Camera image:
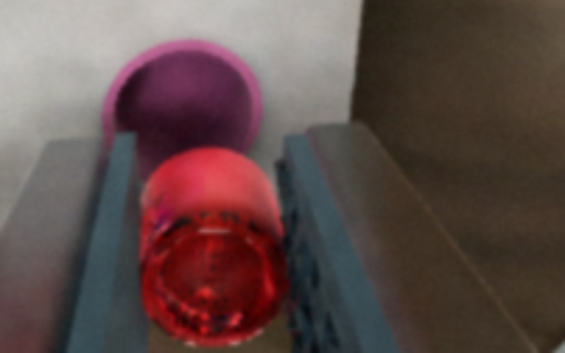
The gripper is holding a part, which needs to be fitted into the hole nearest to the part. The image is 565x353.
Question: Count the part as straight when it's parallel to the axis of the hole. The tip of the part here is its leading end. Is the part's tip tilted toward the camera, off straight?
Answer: No.

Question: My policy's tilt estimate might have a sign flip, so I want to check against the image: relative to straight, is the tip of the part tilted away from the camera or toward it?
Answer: The tip is tilted away from the camera.

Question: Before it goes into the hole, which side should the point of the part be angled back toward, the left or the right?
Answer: It should be angled back toward the left.

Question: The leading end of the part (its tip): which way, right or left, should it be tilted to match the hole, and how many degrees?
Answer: Left, 6°

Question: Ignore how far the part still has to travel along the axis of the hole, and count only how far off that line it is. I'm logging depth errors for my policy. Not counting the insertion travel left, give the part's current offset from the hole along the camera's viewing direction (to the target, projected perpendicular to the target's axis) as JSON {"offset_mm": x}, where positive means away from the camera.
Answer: {"offset_mm": 4.0}

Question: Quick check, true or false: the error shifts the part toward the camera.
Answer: False

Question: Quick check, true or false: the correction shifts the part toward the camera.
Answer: True
